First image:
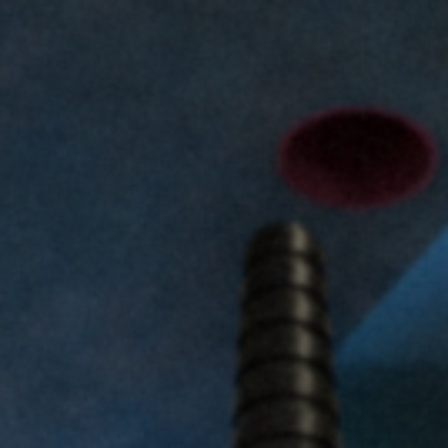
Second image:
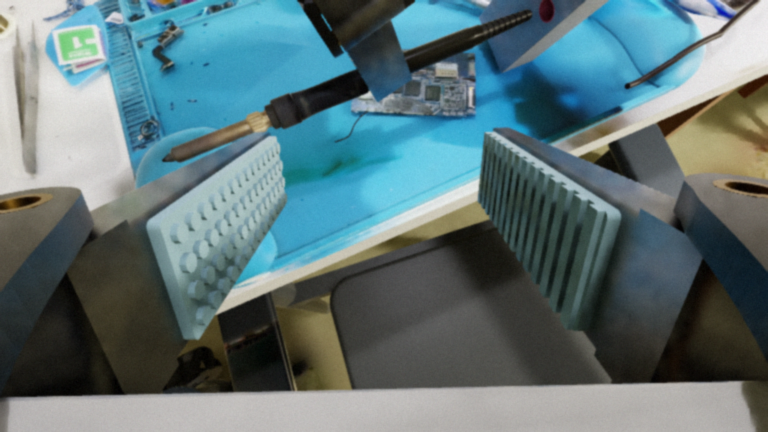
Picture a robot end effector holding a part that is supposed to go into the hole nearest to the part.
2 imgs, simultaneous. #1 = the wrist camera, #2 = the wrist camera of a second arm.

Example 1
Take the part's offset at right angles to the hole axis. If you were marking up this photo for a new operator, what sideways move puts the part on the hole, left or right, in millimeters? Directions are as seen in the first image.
Right, 6.1 mm
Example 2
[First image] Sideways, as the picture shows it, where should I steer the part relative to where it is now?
Further right
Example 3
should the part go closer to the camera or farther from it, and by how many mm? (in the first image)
closer to the camera, 3.7 mm
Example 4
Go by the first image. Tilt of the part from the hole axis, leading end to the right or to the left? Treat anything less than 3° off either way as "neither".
neither
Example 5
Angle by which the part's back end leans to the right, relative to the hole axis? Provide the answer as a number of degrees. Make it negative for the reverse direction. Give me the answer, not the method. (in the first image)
0.5
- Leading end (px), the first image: [282, 240]
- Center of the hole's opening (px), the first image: [357, 159]
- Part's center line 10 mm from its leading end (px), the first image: [284, 327]
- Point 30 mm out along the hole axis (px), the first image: [364, 429]
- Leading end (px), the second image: [529, 14]
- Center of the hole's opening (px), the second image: [546, 10]
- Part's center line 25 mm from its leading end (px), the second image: [494, 28]
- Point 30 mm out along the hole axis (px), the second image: [503, 27]
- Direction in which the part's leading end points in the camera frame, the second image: [0.90, -0.42, 0.13]
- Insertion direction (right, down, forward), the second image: [0.90, -0.40, 0.14]
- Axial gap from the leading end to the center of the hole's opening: 6.4 mm
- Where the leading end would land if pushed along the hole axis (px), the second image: [538, 10]
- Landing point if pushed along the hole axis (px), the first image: [282, 188]
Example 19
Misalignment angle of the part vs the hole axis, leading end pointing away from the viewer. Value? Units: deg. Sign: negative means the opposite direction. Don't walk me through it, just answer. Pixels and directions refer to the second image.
-0.1
